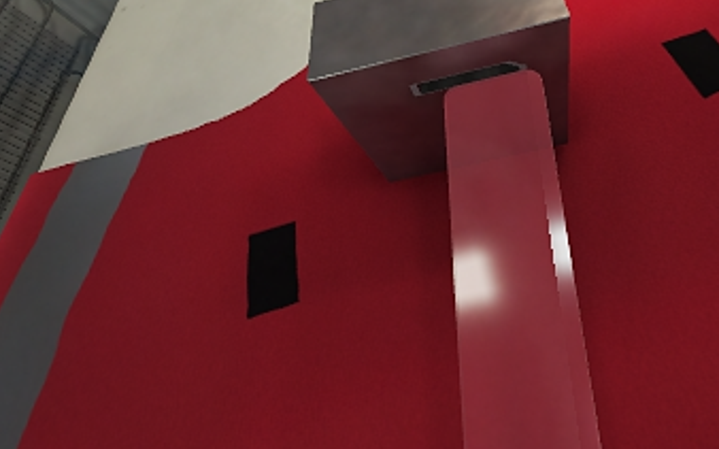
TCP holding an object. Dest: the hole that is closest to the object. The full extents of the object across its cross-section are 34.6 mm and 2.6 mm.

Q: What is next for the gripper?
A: Swing the object's rear end 5° right and 10° toward the camera, pivoting on its leading end. Roll it 9° clockwise, as seen from its rear end. Move the object 7.6 mm left and 4.6 mm away from the camera. Then slide it straight in.
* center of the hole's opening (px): (468, 77)
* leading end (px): (490, 79)
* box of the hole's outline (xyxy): [416, 63, 519, 93]
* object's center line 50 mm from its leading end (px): (506, 223)
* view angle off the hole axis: 49°
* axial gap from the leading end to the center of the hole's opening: 7.2 mm
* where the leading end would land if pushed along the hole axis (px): (487, 64)
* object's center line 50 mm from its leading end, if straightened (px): (519, 212)
